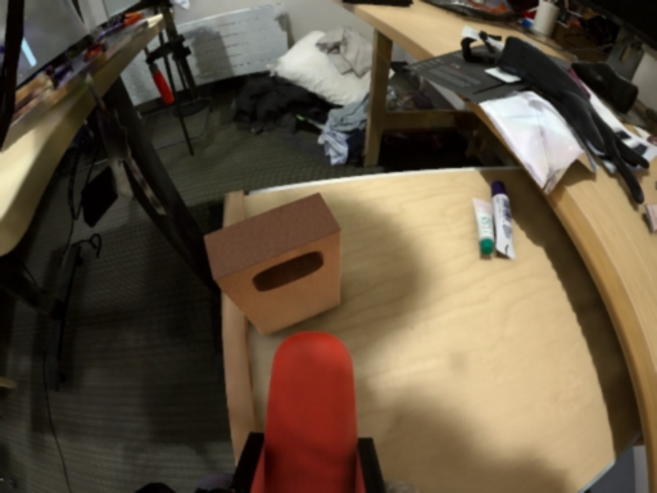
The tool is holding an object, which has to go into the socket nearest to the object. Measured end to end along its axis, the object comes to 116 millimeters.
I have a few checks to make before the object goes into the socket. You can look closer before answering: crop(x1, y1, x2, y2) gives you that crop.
crop(210, 170, 530, 490)
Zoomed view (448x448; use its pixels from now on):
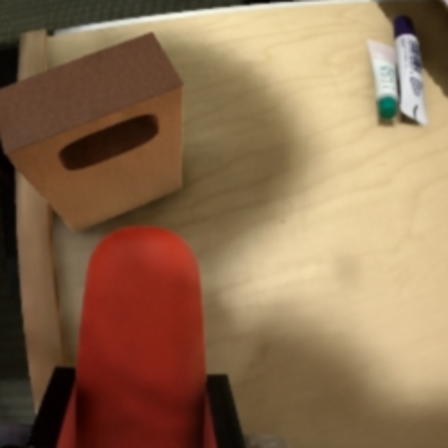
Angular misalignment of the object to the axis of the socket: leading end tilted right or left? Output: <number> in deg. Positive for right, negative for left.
+26
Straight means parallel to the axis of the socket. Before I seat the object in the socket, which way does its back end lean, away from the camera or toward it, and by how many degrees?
Away from the camera, by 8 degrees.
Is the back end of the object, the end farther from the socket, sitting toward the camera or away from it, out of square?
Away from it
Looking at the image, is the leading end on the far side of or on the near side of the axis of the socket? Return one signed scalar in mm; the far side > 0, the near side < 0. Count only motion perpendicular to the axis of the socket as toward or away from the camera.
+4.6
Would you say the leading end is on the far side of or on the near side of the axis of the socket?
far side
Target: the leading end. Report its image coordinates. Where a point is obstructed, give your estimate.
(145, 227)
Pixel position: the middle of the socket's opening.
(110, 143)
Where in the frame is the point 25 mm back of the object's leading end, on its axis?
(142, 305)
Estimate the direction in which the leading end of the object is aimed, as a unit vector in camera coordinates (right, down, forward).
[0.02, -0.92, 0.40]
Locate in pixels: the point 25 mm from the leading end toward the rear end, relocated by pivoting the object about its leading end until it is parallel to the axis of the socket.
(179, 298)
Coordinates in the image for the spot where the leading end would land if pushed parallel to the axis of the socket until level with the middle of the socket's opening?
(111, 149)
